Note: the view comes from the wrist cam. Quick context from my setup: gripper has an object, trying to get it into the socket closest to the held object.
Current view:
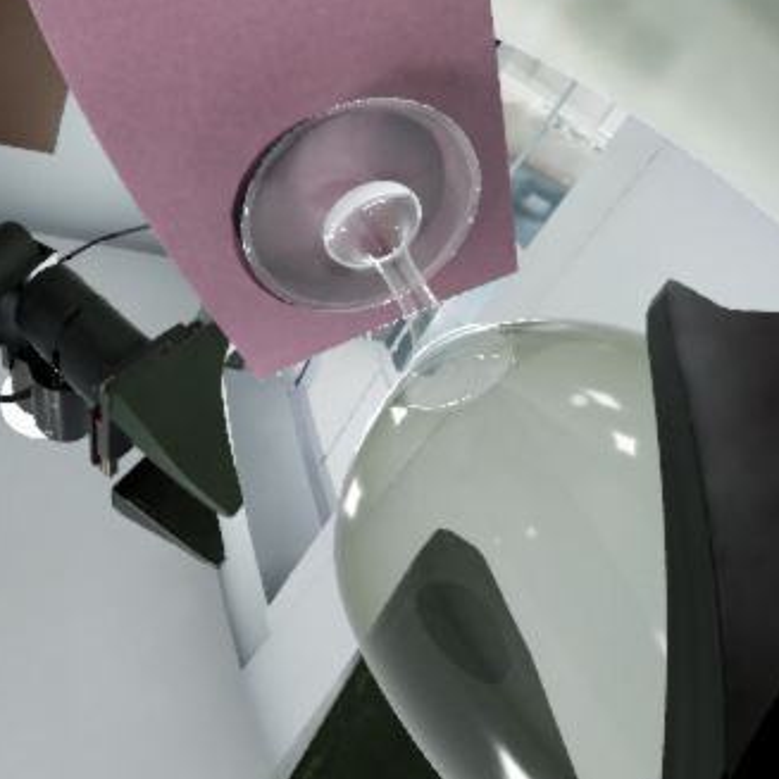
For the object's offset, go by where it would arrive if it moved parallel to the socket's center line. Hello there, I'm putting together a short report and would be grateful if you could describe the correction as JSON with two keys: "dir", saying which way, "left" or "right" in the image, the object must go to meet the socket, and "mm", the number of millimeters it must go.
{"dir": "left", "mm": 4}

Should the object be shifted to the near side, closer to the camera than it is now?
No

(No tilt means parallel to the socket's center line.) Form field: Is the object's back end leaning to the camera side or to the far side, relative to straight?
The back end leans 3° to the far side.

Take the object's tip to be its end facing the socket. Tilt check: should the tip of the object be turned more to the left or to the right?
right

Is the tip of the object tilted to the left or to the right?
The tip is tilted to the left.

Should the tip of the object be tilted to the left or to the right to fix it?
The tip should be tilted to the right.
